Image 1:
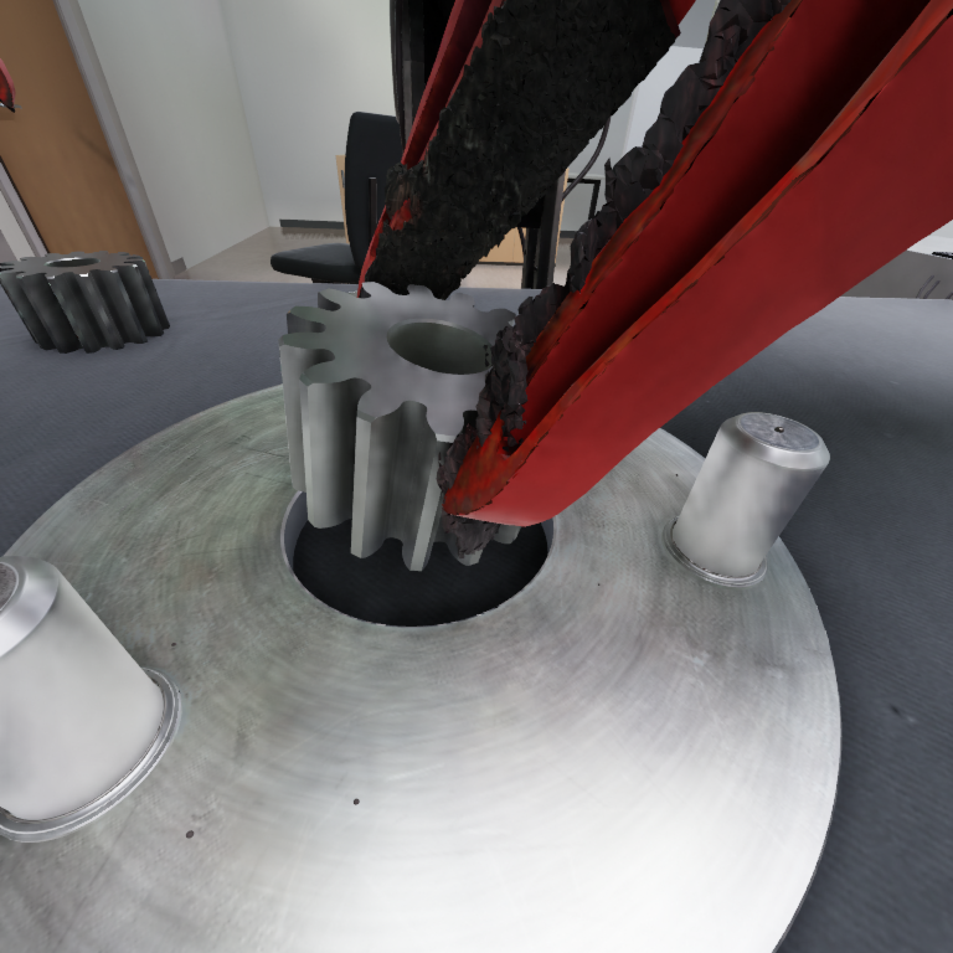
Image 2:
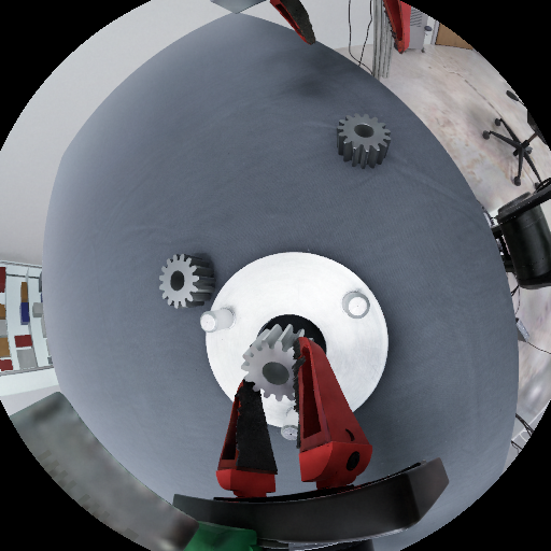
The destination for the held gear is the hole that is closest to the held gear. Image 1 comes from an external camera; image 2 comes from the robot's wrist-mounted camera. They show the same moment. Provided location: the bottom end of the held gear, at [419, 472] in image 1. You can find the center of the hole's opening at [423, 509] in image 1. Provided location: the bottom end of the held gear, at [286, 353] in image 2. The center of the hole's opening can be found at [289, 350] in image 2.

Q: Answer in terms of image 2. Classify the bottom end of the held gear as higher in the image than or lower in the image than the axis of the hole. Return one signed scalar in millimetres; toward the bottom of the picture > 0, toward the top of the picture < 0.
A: -0.3
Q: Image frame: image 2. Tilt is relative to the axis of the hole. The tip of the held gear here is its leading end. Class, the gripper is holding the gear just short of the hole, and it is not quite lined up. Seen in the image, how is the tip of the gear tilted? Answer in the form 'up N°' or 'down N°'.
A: up 11°
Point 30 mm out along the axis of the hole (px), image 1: [417, 361]
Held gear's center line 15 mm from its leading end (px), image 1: [431, 403]
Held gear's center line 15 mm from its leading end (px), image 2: [280, 364]
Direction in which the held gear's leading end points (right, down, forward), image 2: [0.29, -0.12, 0.95]
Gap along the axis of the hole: 9.2 mm
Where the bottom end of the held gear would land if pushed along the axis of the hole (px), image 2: [289, 349]
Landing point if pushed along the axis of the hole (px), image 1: [420, 509]
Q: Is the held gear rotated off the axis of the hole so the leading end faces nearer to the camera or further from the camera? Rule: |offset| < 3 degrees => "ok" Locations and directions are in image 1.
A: Further
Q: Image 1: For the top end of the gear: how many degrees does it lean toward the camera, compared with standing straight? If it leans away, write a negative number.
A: +7°
